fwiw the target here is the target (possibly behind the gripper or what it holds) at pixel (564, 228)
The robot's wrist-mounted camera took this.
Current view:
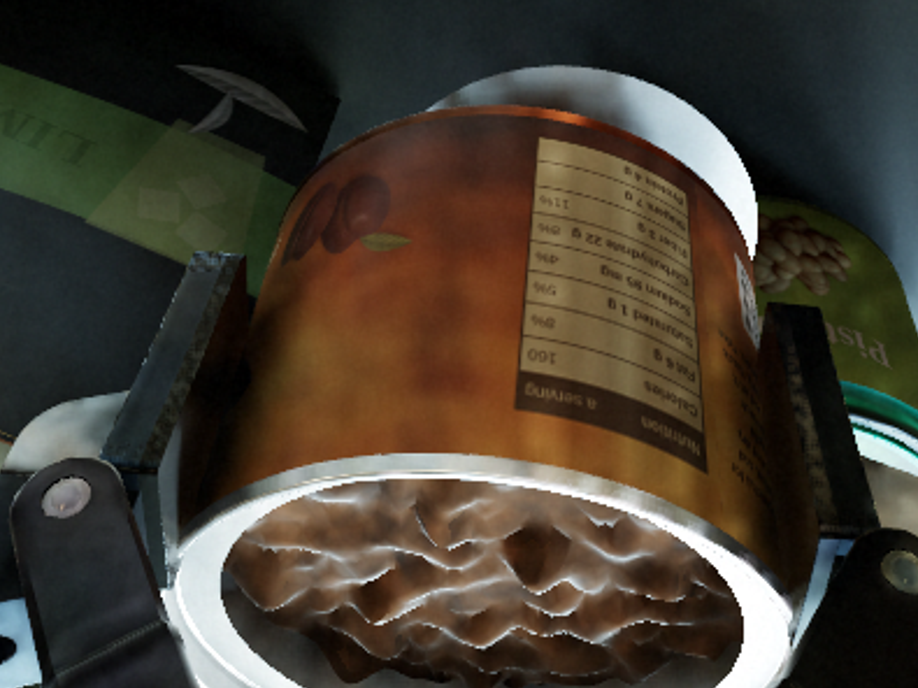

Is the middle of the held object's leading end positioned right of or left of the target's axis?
left
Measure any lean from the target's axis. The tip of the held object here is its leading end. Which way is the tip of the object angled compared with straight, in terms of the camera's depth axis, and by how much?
Toward the camera, 8°
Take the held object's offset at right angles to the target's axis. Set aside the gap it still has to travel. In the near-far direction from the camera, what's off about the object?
It's too far from the camera.
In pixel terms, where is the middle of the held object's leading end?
(512, 282)
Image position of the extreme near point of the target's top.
(577, 66)
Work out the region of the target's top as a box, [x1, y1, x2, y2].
[375, 66, 757, 369]
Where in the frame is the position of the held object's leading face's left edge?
(277, 262)
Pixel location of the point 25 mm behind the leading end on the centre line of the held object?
(499, 409)
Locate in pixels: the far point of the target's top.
(553, 369)
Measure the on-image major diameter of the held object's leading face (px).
477
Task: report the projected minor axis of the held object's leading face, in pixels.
316
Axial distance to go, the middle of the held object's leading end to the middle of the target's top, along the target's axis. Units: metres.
0.012 m
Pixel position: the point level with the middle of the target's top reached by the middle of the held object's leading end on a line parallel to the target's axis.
(516, 234)
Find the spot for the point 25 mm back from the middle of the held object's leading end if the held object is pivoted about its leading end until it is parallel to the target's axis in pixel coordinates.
(501, 395)
